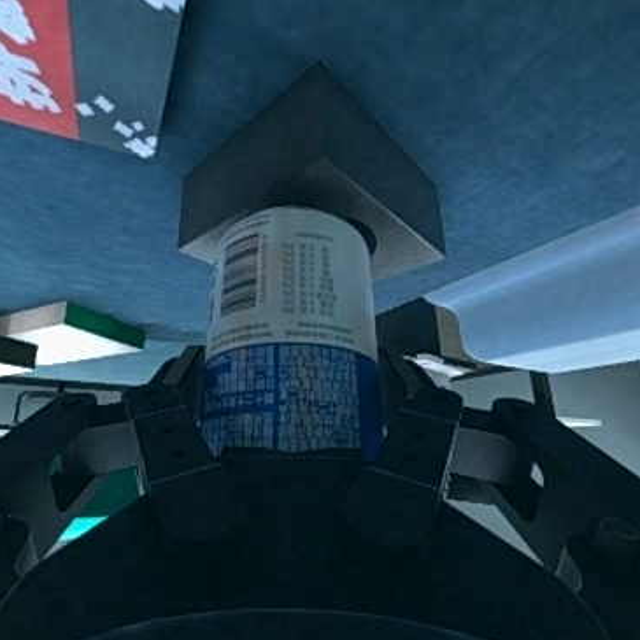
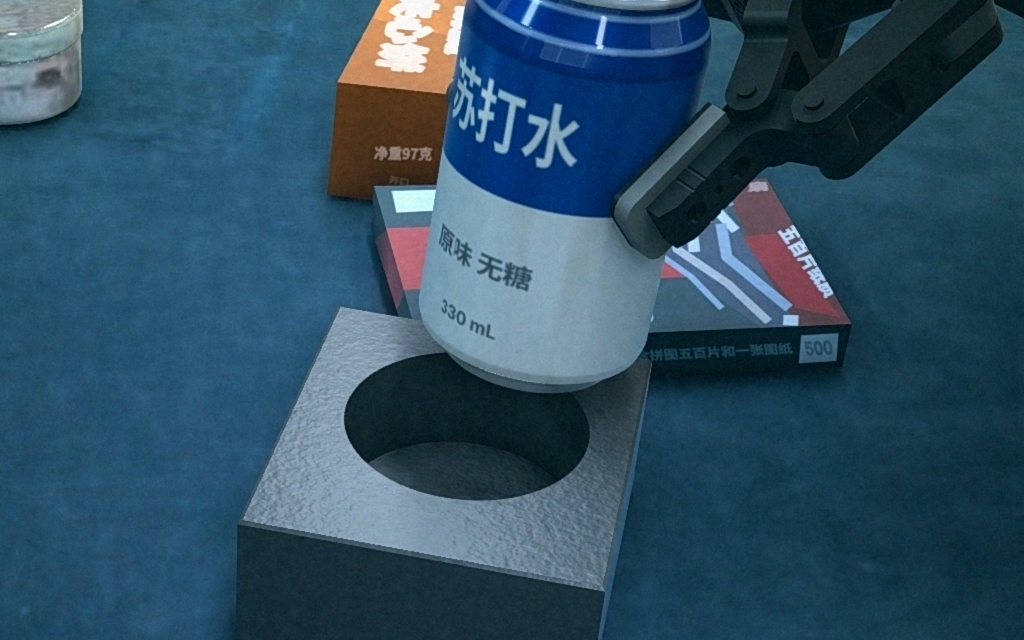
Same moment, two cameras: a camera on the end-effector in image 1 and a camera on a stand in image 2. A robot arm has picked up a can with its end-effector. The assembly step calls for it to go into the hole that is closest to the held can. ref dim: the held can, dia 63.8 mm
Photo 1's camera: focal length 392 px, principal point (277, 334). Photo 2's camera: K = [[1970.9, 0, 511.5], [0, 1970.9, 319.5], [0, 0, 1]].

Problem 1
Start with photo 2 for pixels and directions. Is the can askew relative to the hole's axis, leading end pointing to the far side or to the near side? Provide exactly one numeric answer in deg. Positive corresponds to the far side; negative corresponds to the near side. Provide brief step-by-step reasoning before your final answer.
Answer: If it were straight, the can would be seen about 56° from end-on
It's seen about 60° from end-on
Its rear end leans 60 - 56 = 4° to the far side, so its leading end points to the near side
Answer: -4
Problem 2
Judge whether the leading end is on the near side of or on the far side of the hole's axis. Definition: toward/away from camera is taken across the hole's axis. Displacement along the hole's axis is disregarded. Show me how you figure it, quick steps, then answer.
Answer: Photo 2: leading end at (527, 347), hole at (467, 422)
Photo 1: leading end at (291, 243), hole at (308, 250)
Let g be the gap along the axis, d the offset away from photo 2's camera, and s the offset to the right in photo 2
s ≈ 14.2 mm
In photo 2 it looks 22.4 mm out along the axis: 0.8 g + 0.59 d - 0.01 s = 22.4
In photo 1 it looks -3.4 mm out along the axis: 0.88 g - 0.33 d - 0.35 s = -3.4
Solving: g = 10.7 mm, d = 23.7 mm
Answer: far side
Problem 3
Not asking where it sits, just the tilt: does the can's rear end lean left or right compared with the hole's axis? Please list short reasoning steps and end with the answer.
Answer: Leading end at (527, 347)
50 mm back along its center line: (557, 187)
If it were straight, that would be at (545, 191)
The difference has a component of 12.4 px right
At about 3.77 px/mm, that's 12.4 / 3.77 = 3.3 mm
Its rear end leans asin(3.3 / 50) = 4° that way, so its leading end points left
Answer: right
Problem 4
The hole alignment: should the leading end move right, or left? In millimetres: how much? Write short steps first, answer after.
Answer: Leading end at (527, 347), hole at (467, 422)
Gap along the axis ≈ 10.6 mm
Pushed straight in, it lands at (523, 378)
Its miss has a component of 51.5 px right
Scale that way ≈ 3.62 px/mm
Offset = 51.5 / 3.62 = 14.2 mm
Answer: left, 14.2 mm
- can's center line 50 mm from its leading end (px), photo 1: (290, 353)
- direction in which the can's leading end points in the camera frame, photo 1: [0.02, -0.93, 0.38]
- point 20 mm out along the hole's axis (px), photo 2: (473, 362)
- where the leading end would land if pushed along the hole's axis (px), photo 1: (291, 221)
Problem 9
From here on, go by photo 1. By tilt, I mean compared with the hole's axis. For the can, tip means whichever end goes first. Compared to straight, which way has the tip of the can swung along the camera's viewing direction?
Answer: Away from the camera
